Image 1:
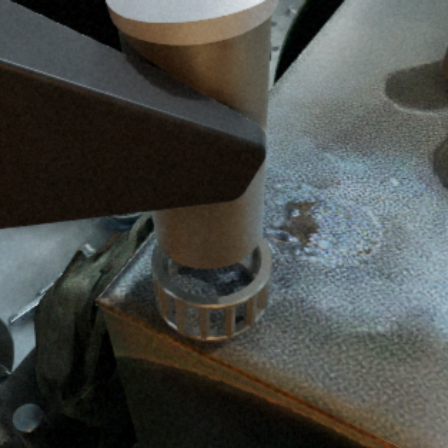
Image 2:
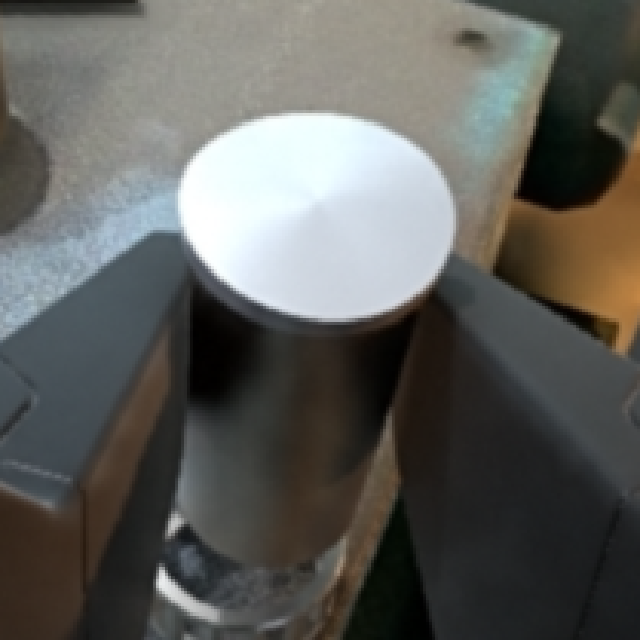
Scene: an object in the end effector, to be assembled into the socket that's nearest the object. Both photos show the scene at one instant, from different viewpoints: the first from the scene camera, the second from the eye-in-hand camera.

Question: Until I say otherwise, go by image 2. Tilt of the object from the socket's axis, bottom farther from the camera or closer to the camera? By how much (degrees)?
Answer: 2° farther
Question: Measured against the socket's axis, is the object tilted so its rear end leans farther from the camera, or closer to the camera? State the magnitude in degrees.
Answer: 2° closer
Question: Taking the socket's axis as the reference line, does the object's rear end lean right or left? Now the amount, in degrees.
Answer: 1° right
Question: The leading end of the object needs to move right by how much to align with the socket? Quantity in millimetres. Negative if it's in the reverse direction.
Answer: -2.5
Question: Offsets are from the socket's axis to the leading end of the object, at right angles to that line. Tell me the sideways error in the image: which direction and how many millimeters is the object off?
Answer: Right, 2.5 mm
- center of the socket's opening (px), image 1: (211, 257)
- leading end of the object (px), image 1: (208, 229)
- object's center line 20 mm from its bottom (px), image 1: (203, 144)
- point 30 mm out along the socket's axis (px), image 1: (211, 138)
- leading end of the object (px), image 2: (268, 488)
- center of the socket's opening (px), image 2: (241, 532)
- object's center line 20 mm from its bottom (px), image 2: (286, 388)
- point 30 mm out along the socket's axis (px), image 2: (255, 383)
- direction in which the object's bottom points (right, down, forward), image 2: [-0.03, 0.68, 0.73]
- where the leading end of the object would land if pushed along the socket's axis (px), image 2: (262, 535)
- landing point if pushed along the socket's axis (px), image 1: (209, 266)
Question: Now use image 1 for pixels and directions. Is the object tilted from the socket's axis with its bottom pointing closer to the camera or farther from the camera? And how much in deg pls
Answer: 1° farther
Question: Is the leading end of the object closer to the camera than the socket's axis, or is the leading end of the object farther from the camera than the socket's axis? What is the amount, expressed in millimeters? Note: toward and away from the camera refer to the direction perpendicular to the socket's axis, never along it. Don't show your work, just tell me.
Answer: 2.5 mm closer
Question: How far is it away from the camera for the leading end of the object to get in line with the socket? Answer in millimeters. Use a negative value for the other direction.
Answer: +2.5
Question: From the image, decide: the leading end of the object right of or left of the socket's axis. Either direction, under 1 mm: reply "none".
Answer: none
